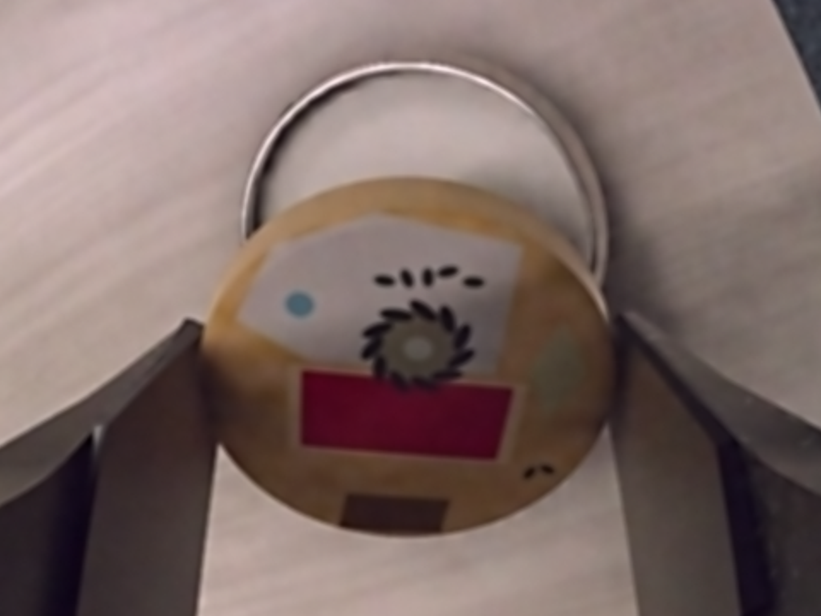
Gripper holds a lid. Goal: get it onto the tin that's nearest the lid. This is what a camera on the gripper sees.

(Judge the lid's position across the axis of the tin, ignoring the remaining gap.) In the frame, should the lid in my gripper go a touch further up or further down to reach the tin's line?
up
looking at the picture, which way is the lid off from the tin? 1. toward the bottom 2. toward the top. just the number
1
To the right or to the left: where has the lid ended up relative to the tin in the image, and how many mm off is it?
To the right, 2.7 mm
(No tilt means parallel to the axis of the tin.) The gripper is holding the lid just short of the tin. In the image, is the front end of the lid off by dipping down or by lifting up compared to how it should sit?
up
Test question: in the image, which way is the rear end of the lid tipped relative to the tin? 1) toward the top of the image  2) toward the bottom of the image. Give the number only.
2
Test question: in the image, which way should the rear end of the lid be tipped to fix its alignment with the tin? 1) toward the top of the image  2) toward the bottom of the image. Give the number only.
1
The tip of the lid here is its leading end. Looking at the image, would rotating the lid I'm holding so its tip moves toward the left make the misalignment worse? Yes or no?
Yes
